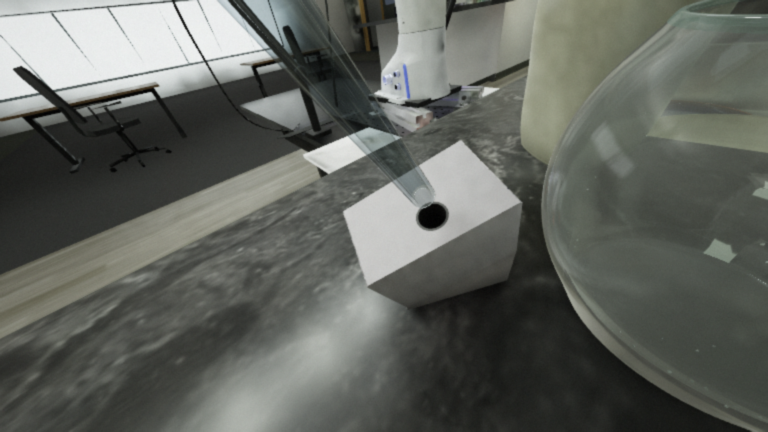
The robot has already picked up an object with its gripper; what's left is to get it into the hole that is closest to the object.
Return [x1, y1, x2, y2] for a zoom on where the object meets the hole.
[360, 100, 500, 240]
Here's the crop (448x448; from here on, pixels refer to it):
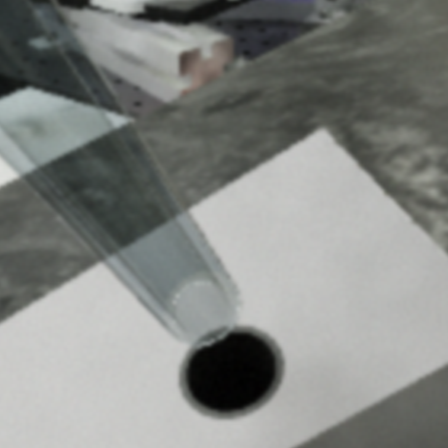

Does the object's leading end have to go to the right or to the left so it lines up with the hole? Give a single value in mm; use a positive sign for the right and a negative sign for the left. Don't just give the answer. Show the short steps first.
Leading end at [202, 309], hole at [230, 370]
Gap along the axis ≈ 12.3 mm
Pushed straight in, it lands at [232, 369]
Its miss has a component of 3.1 px to the right
Scale that way ≈ 9.38 px/mm
Offset = 3.1 / 9.38 = 0.3 mm
Answer: -0.3

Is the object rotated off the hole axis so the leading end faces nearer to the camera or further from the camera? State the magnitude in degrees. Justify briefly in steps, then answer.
If it were straight, the object would be seen about 36° from end-on
It's seen about 26° from end-on
Its rear end leans 36 - 26 = 10° nearer to the camera, so its leading end points further from the camera
Answer: Further, 10 deg

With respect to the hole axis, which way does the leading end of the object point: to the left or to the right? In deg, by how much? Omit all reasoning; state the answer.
Right, 5 deg

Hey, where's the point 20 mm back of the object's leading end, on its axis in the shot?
[128, 214]

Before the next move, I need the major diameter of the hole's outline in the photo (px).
92 px

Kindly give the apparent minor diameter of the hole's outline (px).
78 px
